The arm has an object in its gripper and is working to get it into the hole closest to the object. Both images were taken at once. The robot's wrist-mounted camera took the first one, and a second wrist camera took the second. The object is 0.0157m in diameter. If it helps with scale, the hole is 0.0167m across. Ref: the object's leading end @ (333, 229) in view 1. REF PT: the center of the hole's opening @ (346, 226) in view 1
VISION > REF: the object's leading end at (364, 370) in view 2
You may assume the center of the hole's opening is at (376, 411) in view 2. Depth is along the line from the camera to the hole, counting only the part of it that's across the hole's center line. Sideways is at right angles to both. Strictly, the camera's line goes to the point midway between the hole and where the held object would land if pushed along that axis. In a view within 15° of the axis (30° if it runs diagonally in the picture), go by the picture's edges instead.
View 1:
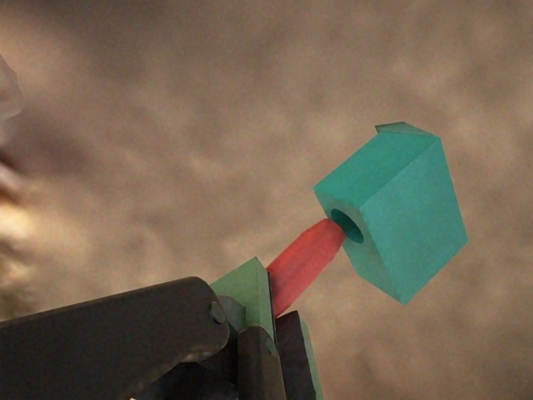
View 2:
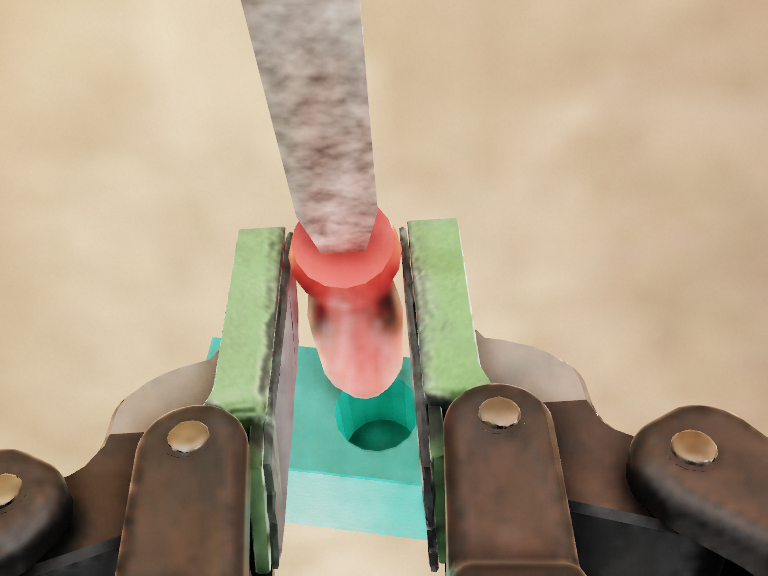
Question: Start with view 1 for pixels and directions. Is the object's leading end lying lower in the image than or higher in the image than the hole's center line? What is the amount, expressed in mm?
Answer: 2.4 mm higher
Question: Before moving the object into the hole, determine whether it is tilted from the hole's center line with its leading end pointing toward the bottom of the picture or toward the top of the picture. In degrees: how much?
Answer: 4 deg up
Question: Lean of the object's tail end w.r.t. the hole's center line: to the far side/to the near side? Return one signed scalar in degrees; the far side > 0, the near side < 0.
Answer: -8
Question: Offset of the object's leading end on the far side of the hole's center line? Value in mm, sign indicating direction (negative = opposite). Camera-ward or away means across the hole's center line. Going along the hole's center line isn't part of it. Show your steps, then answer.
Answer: View 1: leading end at (333, 229), hole at (346, 226)
View 2: leading end at (364, 370), hole at (376, 411)
Let g be the gap along the axis, d the offset away from view 1's camera, and s the offset downward in view 1
s ≈ -2.4 mm
In view 1 it looks 4.9 mm out along the axis: 0.94 g + 0.34 d = 4.9
In view 2 it looks 8.5 mm out along the axis: 0.39 g + 0.83 d - 0.4 s = 8.5
Solving: g = 2.3 mm, d = 8.0 mm
So: 8.0
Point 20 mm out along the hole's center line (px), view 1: (307, 260)
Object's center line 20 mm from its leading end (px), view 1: (300, 264)
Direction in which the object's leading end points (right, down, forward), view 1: [0.70, -0.62, 0.37]
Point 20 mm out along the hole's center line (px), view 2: (371, 367)
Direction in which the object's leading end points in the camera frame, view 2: [0.03, 0.37, 0.93]
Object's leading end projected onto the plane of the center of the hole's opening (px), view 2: (365, 375)
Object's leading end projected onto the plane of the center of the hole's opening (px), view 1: (337, 226)
